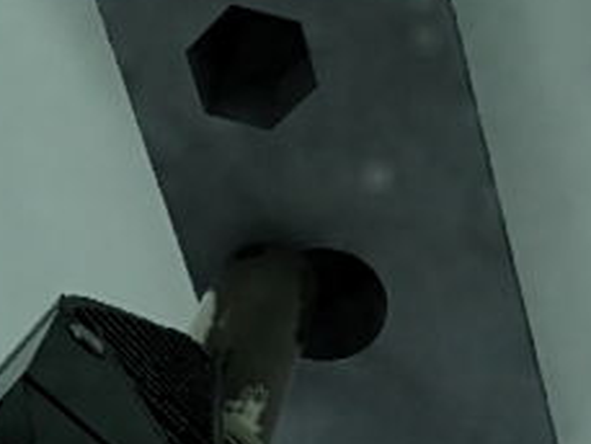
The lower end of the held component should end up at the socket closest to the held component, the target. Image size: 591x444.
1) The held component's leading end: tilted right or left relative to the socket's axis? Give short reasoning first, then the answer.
Leading end at (267, 288)
30 mm back along its center line: (232, 370)
If it were straight, that would be at (253, 377)
The difference has a component of 21.7 px left
At about 6.14 px/mm, that's 21.7 / 6.14 = 3.5 mm
Its back end leans asin(3.5 / 30) = 7° that way, so its leading end points right
Answer: right

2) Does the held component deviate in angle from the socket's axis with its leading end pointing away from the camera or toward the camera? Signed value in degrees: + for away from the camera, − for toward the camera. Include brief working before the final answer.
Leading end at (267, 288)
30 mm back along its center line: (232, 370)
If it were straight, that would be at (253, 377)
The difference has a component of 3.6 px toward the camera
At about 5.24 px/mm, that's 3.6 / 5.24 = 0.7 mm
Its back end leans asin(0.7 / 30) = 1° that way, so its leading end points away from the camera
Answer: 1

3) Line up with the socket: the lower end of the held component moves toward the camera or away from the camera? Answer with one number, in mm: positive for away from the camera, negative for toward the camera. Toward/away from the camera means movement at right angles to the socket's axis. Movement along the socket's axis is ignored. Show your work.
Leading end at (267, 288), socket at (322, 305)
Gap along the axis ≈ 1.7 mm
Pushed straight in, it lands at (268, 284)
Its miss has a component of 14.7 px toward the camera
Scale that way ≈ 4.73 px/mm
Offset = 14.7 / 4.73 = 3.1 mm
Answer: 3.1

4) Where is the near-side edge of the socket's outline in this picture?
(329, 248)

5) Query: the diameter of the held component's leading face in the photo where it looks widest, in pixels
106 px

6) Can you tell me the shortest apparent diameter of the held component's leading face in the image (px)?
93 px

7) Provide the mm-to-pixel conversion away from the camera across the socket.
4.7

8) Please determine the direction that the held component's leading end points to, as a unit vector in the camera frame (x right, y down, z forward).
[0.23, -0.34, 0.91]
